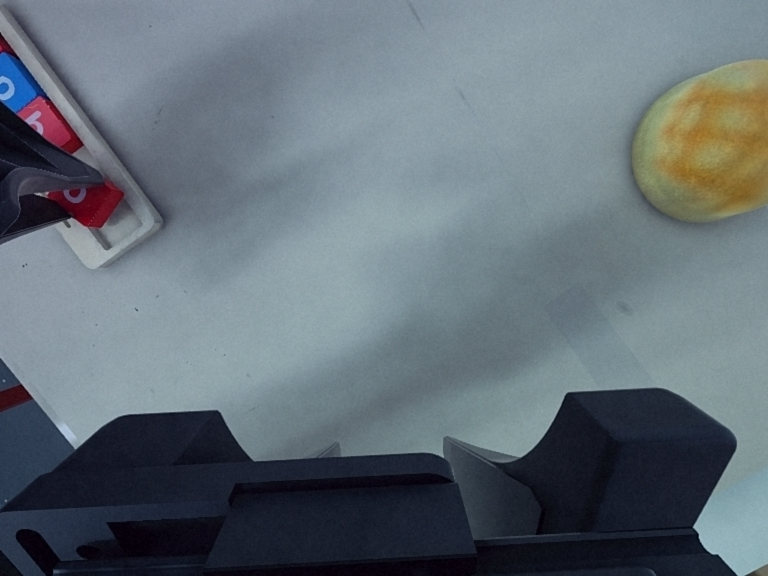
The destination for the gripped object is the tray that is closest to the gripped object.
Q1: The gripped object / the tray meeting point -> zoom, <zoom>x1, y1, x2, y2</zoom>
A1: <zoom>10, 100, 210, 300</zoom>
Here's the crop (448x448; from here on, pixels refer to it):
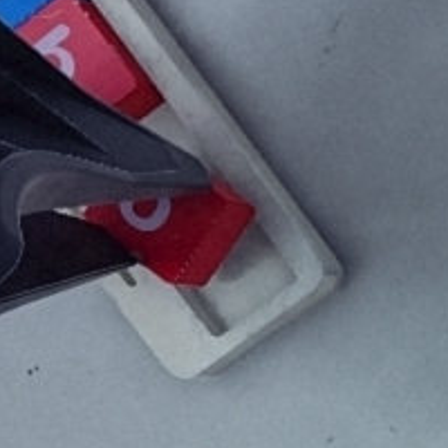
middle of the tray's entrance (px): (185, 214)
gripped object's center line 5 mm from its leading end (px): (169, 213)
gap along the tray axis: 0.6 mm
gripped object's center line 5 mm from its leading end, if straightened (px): (169, 213)
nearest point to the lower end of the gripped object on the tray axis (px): (183, 213)
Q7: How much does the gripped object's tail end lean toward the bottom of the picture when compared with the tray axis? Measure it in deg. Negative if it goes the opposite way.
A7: 0
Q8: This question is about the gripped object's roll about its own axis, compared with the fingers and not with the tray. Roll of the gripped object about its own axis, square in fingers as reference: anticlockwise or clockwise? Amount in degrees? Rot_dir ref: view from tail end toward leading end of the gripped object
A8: 10° anticlockwise
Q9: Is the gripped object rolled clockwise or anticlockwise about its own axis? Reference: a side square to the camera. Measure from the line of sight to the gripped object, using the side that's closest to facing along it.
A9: clockwise
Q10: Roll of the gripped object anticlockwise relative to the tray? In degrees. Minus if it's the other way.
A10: 17
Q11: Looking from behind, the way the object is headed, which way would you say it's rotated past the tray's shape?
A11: Counterclockwise.
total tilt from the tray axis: 0°
